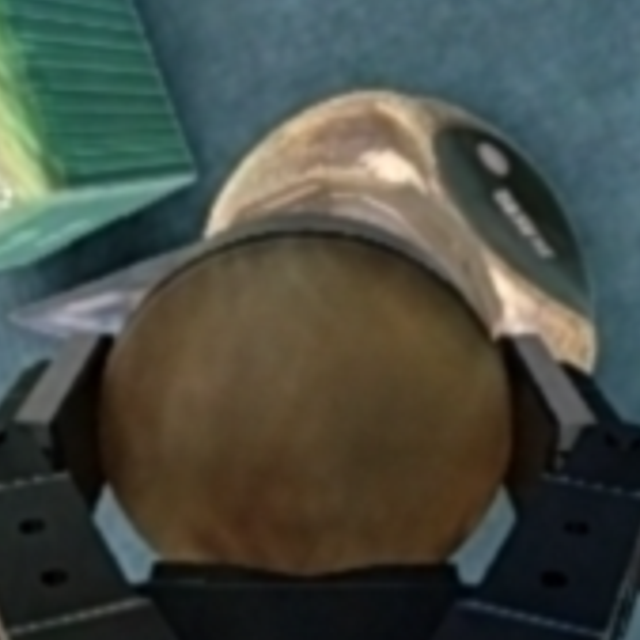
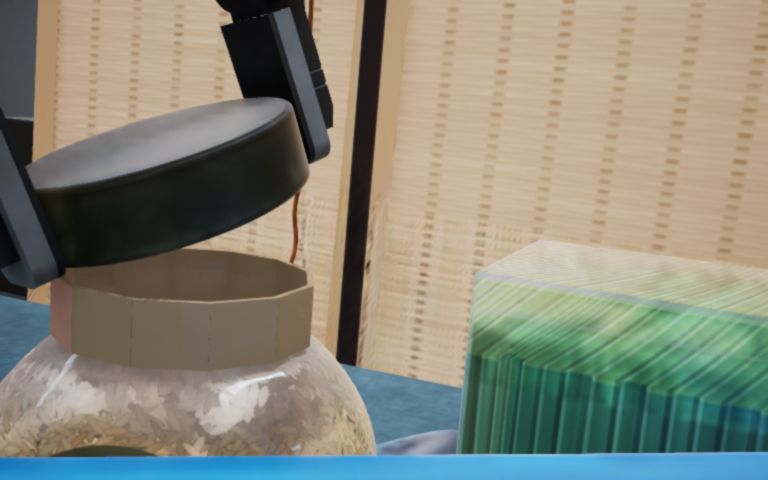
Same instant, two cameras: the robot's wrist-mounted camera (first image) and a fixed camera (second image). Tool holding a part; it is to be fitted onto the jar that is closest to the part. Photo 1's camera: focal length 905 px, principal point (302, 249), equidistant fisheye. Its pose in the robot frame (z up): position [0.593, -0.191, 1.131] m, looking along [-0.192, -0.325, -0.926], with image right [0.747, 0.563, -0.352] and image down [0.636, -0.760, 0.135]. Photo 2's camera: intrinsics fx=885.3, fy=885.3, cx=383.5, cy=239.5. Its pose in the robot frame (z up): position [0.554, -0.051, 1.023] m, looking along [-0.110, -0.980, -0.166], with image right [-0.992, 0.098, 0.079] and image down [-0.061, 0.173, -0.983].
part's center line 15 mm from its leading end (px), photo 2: (155, 148)

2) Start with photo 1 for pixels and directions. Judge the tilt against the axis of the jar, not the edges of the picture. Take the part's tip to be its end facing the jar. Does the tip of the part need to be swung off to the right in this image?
Yes.

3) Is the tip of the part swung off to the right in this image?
No.
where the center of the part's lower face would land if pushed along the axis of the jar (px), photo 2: (173, 264)
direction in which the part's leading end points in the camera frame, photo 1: [0.01, -0.21, 0.98]
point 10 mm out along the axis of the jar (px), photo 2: (190, 228)
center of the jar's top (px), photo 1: (333, 338)
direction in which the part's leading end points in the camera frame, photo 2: [0.23, 0.91, 0.34]
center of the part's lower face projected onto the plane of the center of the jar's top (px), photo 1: (330, 379)

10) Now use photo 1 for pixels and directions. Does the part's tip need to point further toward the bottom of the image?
Yes
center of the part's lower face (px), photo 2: (175, 209)
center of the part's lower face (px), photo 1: (305, 399)
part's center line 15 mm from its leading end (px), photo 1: (304, 435)
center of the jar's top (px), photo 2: (188, 271)

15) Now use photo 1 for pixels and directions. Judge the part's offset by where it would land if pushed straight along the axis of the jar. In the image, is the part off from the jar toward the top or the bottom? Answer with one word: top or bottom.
bottom

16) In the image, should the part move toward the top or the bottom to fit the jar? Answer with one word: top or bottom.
top
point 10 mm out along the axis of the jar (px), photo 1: (314, 351)

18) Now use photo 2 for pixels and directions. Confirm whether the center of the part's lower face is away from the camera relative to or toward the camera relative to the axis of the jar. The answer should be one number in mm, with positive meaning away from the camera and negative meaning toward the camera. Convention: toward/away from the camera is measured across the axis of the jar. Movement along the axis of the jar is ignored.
7

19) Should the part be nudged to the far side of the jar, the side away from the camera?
No
